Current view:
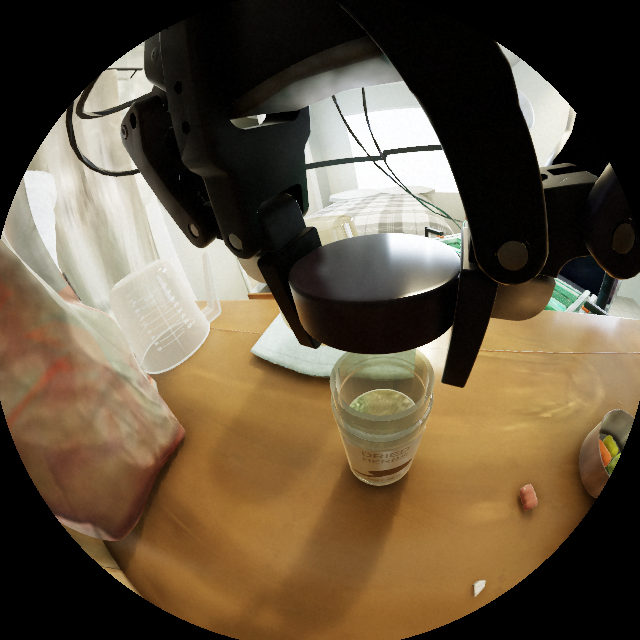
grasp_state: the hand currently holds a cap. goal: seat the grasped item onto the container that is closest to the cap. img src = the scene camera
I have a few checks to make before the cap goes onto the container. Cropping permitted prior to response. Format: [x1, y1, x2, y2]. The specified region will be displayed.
[260, 210, 550, 500]
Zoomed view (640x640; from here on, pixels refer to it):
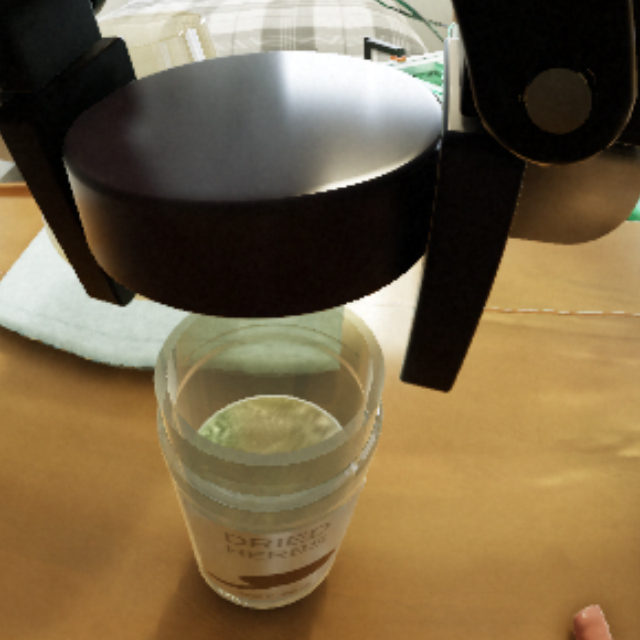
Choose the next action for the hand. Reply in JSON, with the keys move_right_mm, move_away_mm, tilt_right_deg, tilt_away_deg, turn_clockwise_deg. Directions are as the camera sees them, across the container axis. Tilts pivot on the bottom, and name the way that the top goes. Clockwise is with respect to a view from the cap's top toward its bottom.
{"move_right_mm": 0.1, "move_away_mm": 0.1, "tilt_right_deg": 0, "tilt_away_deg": 0, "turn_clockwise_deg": 0}
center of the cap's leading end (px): (261, 193)
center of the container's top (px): (269, 363)
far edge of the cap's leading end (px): (255, 123)
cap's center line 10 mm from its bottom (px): (254, 118)
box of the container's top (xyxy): [154, 286, 385, 466]
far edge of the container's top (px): (267, 286)
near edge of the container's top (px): (269, 467)
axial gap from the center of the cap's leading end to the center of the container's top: 32.1 mm
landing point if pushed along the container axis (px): (269, 363)
